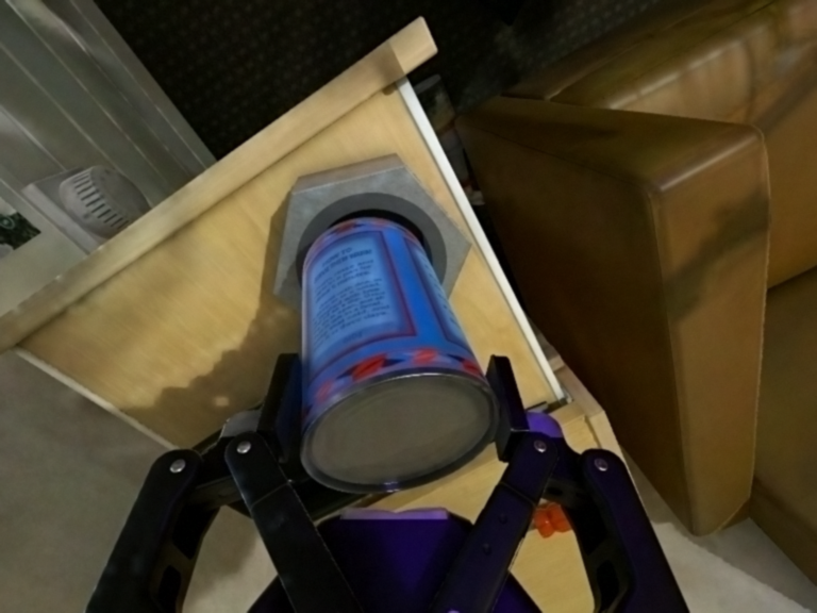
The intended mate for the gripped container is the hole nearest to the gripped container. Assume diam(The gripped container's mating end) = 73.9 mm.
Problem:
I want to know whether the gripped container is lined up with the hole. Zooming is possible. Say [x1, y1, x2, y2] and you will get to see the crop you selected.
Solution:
[130, 140, 530, 540]
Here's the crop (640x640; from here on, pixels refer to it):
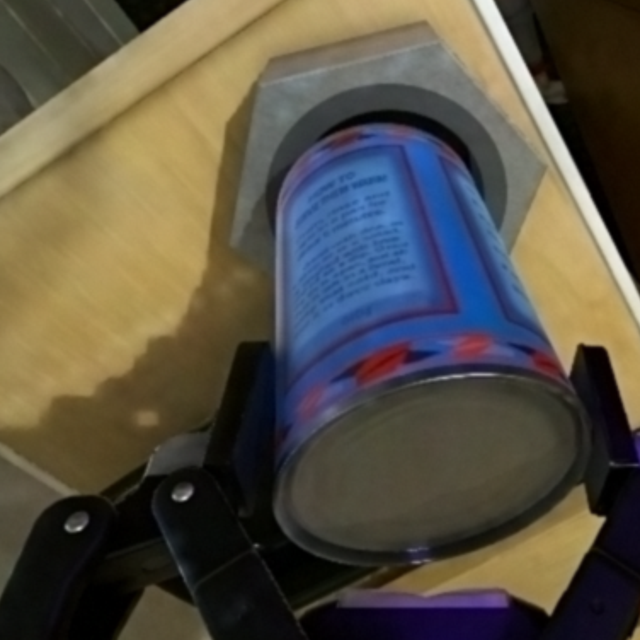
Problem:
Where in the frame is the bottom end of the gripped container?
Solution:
[378, 214]
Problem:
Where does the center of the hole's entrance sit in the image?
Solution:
[390, 205]
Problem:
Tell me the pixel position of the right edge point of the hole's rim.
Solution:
[484, 192]
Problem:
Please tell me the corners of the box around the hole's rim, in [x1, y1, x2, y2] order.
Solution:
[291, 109, 483, 286]
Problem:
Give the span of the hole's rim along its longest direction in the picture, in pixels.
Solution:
193
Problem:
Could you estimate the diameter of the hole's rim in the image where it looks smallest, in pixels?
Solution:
176
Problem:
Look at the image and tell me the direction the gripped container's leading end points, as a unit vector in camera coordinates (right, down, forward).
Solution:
[-0.21, -0.62, 0.76]
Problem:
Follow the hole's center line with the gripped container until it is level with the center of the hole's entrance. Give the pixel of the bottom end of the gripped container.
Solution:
[375, 191]
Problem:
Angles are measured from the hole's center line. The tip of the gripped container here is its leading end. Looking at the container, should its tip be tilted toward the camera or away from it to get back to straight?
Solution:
away
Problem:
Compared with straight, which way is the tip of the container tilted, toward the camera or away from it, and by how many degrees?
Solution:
Toward the camera, 8.4°
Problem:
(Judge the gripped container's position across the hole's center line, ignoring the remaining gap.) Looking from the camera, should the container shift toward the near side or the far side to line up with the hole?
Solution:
Far side
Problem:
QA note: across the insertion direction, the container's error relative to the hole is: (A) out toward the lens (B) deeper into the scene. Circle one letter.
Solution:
A
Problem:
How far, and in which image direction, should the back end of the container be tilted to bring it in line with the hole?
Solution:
2.9° to the left
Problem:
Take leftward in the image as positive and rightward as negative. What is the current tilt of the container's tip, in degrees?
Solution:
2.9°
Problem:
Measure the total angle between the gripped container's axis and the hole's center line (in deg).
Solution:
8.9
